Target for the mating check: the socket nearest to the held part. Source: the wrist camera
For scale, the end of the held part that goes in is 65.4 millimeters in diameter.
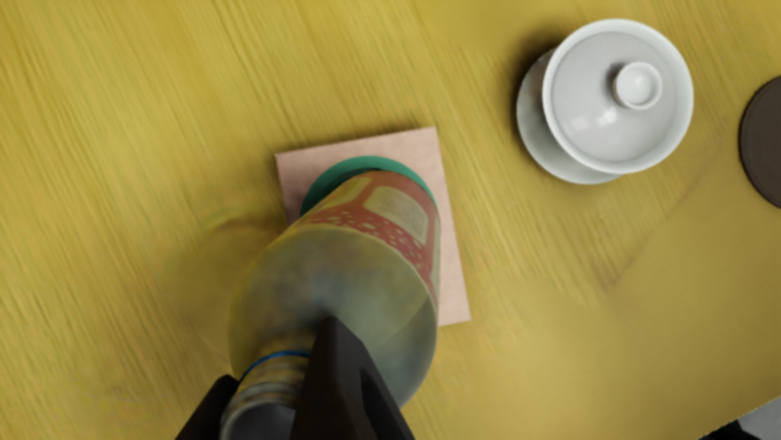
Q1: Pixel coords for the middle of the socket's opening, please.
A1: (369, 226)

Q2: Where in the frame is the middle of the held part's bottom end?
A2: (381, 229)

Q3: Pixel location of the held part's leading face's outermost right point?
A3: (440, 231)

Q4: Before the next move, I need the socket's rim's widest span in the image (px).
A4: 118

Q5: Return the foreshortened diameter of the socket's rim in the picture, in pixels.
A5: 116

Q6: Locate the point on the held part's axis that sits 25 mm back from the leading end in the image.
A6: (375, 240)

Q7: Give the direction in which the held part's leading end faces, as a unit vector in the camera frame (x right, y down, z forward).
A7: [0.10, -0.22, 0.97]

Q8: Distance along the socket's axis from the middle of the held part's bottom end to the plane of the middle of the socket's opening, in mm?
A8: Can't tell exactly from nearly end-on: roughly 0 to 28 mm. A side view would help.

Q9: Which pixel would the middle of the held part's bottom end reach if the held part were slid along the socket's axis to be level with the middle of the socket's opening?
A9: (379, 229)

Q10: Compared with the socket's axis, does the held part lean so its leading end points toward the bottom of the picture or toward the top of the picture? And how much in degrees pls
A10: 14 degrees up

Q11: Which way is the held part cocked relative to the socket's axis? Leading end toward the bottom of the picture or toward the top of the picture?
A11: up

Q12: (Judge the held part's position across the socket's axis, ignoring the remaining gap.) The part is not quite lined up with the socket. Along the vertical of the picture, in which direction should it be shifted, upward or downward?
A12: Upward

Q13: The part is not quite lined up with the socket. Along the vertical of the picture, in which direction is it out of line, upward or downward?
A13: Downward

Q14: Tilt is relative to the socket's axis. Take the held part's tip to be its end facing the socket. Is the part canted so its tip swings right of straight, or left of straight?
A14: Right
